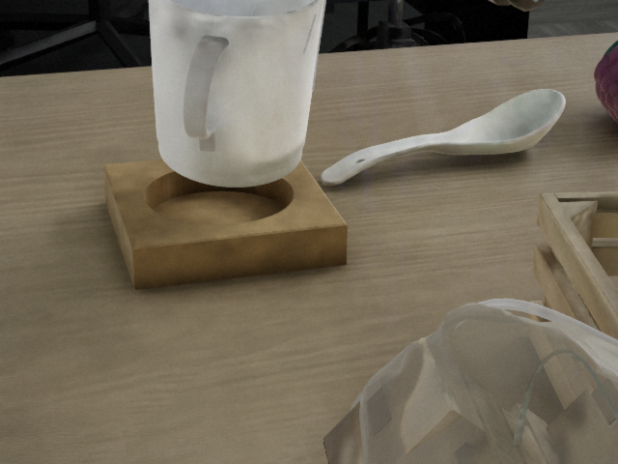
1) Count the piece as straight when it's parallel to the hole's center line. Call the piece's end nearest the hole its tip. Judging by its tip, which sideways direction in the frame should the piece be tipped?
Right
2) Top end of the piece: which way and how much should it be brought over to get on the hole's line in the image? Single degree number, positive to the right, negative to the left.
-3°
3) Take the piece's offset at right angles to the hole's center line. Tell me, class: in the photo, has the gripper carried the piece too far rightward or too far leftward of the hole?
It has carried it too far rightward.
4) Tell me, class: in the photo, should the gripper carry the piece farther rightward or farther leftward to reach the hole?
It should carry it farther leftward.
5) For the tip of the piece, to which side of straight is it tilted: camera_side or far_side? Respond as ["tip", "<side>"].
["tip", "far_side"]
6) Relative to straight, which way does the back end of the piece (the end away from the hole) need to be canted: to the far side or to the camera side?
Far side
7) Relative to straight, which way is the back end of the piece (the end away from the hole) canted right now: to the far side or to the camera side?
Camera side
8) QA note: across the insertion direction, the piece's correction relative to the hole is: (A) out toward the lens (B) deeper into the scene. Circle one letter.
A
